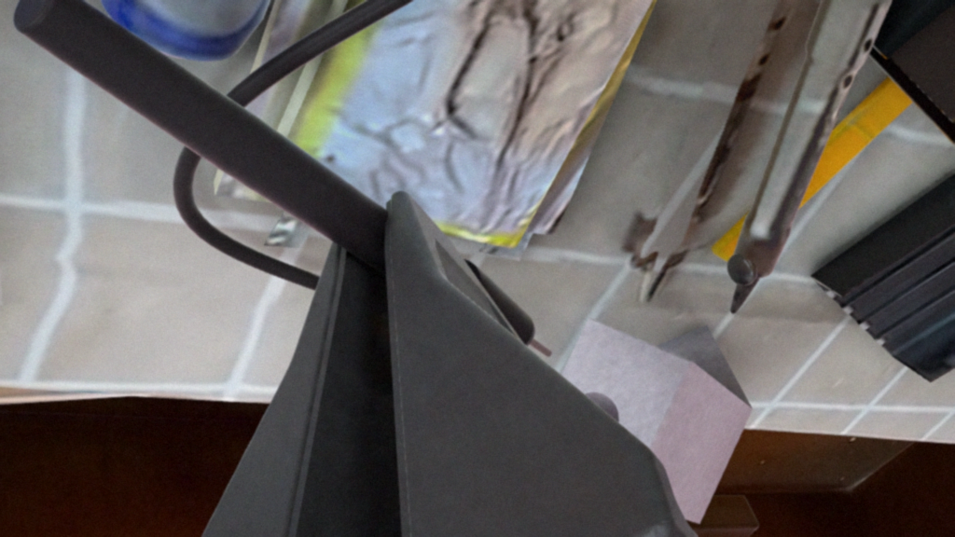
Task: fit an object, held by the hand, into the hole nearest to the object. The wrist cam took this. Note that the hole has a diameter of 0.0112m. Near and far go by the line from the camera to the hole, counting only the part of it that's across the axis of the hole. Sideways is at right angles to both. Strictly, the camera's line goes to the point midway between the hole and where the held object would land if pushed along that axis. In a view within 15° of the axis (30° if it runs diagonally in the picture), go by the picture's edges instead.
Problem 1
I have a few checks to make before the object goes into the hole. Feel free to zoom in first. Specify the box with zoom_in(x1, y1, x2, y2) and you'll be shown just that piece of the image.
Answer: zoom_in(420, 287, 670, 537)
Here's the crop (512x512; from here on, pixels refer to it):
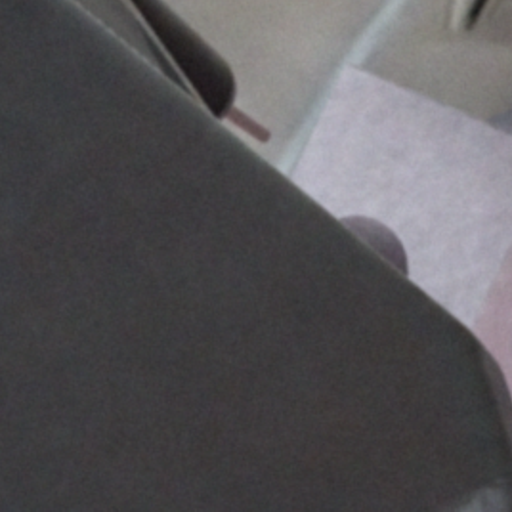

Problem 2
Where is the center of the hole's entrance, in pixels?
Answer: (353, 272)

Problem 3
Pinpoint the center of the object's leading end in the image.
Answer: (271, 140)

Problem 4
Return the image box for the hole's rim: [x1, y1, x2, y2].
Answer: [300, 215, 408, 330]

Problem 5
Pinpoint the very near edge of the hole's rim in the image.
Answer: (401, 298)

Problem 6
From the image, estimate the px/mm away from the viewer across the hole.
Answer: 9.5

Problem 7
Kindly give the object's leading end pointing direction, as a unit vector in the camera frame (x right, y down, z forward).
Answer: [0.50, 0.37, 0.78]

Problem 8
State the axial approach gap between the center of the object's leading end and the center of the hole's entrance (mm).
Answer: 17.9

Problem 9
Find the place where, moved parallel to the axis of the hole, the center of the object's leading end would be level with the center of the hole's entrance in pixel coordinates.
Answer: (345, 182)

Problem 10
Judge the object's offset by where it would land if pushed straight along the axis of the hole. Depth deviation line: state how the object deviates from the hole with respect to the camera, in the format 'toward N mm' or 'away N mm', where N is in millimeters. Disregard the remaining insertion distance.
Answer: away 5.1 mm

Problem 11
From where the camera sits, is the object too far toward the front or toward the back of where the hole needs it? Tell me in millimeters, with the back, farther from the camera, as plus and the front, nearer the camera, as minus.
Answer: +5.1 mm

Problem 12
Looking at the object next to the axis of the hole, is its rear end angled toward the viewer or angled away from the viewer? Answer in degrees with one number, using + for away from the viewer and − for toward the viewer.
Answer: +3

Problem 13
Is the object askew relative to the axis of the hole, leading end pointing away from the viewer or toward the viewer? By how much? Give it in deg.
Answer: 3 deg toward
